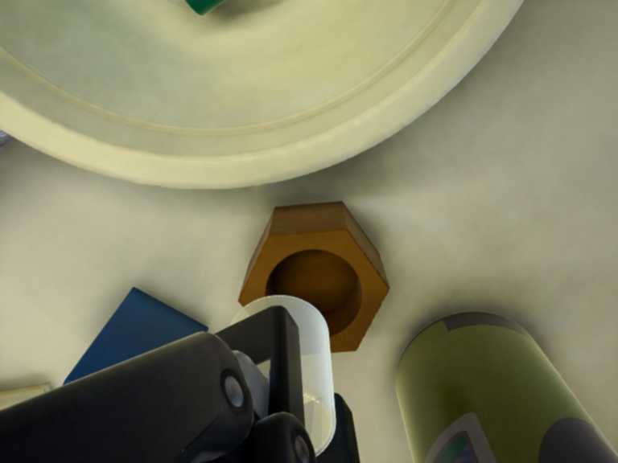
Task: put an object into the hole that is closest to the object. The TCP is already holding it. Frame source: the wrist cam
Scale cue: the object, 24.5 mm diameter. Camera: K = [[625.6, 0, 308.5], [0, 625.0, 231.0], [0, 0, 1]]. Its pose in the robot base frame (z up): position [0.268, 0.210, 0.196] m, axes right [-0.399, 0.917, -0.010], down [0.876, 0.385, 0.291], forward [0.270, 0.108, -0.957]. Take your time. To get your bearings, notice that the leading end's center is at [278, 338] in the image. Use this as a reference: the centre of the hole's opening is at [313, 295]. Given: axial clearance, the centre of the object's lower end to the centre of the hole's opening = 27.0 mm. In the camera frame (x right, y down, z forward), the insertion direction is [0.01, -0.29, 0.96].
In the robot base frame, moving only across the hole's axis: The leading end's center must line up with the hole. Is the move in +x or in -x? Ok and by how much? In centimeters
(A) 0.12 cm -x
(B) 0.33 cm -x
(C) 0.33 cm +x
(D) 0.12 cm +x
B
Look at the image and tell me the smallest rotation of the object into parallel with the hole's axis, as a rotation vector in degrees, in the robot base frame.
[7, -5, 0]
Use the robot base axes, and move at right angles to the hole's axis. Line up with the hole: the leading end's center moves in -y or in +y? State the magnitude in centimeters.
+y, 0.78 cm
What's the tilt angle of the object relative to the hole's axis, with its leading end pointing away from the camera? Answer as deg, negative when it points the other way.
-7
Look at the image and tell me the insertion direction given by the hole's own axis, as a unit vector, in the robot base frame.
[0.00, 0.00, -1.00]
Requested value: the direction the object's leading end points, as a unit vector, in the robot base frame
[-0.09, -0.12, -0.99]
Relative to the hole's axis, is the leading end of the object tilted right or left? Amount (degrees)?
Left, 5°
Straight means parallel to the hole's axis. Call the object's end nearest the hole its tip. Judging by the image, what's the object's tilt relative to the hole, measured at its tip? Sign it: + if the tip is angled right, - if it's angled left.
-5°
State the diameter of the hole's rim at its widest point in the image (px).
97 px
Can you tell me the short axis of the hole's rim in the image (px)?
90 px
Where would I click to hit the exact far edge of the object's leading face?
[275, 379]
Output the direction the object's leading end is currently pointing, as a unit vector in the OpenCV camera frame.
[-0.07, -0.42, 0.91]
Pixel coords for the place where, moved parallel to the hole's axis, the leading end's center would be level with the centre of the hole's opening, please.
[283, 295]
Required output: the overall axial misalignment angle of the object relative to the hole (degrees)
9°
